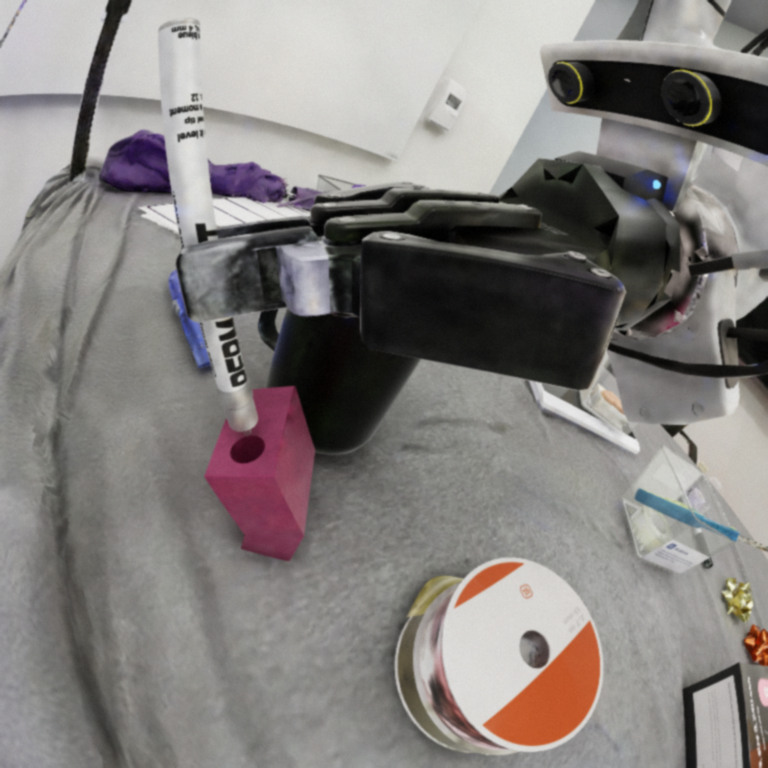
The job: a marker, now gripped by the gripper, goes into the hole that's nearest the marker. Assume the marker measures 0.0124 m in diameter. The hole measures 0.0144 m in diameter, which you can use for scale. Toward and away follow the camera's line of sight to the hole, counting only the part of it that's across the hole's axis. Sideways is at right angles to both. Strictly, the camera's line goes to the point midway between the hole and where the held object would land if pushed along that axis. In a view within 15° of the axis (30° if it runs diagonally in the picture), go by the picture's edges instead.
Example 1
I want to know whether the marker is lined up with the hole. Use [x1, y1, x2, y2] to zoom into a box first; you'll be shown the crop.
[160, 330, 310, 480]
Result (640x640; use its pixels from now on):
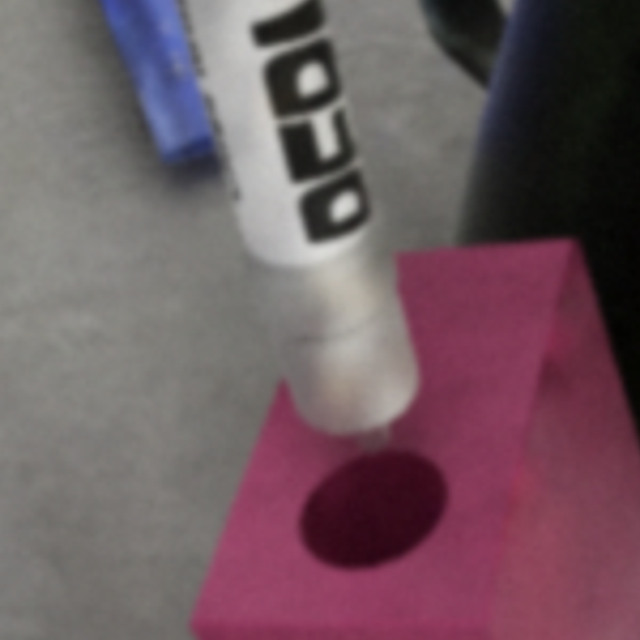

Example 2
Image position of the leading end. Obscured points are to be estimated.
(376, 448)

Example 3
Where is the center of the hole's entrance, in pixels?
(372, 508)

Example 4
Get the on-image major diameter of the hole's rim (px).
156 px

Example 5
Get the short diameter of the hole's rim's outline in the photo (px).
108 px

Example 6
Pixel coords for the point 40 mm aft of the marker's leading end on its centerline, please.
(267, 76)

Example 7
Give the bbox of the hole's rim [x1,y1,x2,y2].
[299, 450, 447, 569]

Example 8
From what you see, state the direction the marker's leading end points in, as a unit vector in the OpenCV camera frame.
[-0.01, 0.78, 0.62]

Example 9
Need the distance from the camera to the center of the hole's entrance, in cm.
14.7 cm

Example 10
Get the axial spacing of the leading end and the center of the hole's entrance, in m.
0.002 m

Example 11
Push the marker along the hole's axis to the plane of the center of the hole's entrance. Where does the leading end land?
(383, 465)

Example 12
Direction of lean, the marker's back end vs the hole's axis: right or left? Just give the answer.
right

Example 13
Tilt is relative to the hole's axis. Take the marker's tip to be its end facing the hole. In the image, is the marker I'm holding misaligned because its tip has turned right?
No

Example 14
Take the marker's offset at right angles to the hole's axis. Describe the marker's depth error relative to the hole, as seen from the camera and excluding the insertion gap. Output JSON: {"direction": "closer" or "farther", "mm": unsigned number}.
{"direction": "farther", "mm": 5}

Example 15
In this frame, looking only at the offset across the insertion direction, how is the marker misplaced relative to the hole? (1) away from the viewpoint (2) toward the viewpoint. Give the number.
1
